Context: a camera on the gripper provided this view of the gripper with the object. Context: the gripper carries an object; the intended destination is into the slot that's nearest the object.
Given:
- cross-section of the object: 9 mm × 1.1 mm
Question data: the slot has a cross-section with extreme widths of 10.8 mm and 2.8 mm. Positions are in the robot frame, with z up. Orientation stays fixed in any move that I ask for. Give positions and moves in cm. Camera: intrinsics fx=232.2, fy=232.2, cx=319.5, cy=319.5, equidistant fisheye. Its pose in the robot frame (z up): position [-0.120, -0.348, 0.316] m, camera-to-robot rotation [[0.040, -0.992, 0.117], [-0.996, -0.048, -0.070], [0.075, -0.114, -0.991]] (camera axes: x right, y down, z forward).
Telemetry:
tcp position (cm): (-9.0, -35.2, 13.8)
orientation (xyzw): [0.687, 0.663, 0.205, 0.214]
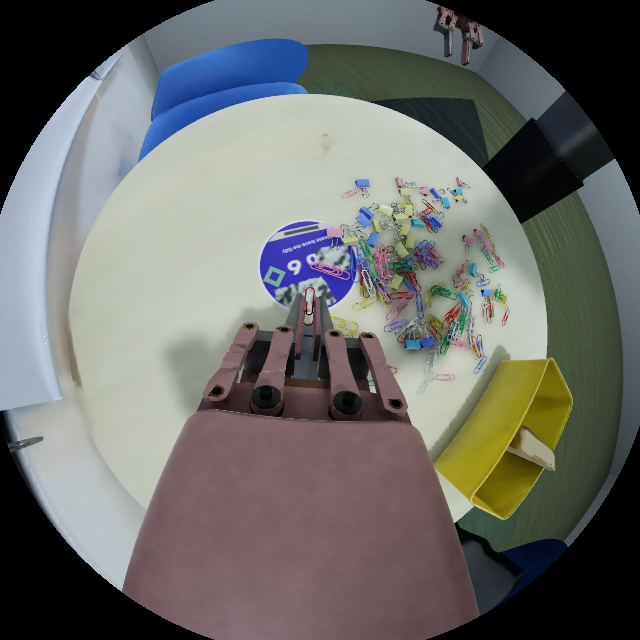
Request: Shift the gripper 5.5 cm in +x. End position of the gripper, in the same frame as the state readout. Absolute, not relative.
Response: (-3.5, -35.2, 13.8)
